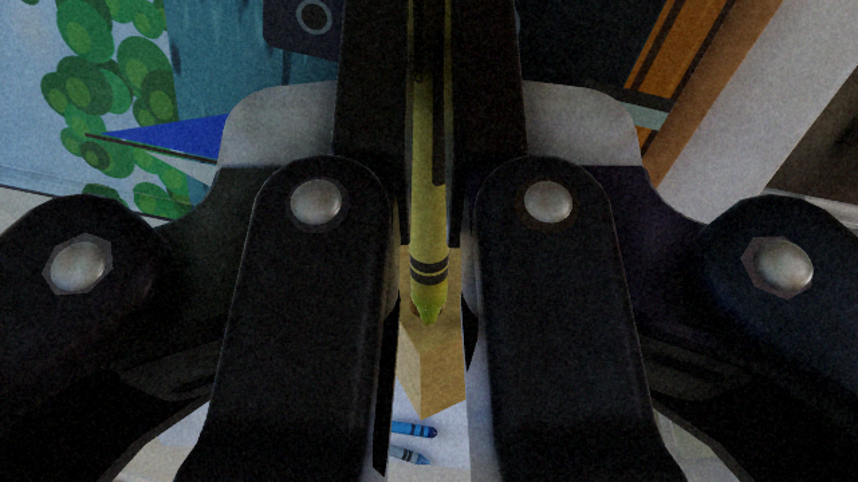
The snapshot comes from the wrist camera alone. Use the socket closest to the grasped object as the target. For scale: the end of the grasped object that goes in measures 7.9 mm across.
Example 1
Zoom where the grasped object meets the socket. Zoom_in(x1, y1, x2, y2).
zoom_in(320, 210, 510, 400)
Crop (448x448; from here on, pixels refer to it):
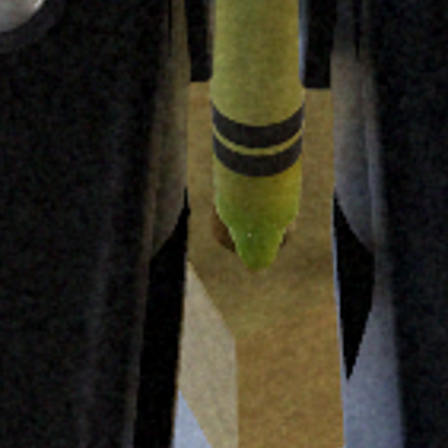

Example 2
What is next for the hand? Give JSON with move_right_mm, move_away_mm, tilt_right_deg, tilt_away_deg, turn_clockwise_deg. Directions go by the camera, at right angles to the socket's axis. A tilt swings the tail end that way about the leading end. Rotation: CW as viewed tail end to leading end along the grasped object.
{"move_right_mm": -0.5, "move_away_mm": 7.0, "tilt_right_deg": 0, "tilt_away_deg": 1, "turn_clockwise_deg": 0}
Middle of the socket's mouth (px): [252, 222]
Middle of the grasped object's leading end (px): [257, 262]
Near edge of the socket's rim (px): [252, 255]
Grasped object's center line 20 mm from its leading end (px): [257, 124]
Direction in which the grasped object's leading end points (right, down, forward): [0.00, 0.71, 0.70]
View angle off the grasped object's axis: 37 deg
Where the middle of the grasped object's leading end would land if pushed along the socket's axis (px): [257, 276]
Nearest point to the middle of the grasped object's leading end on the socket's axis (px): [252, 207]
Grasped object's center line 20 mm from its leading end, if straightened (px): [258, 122]
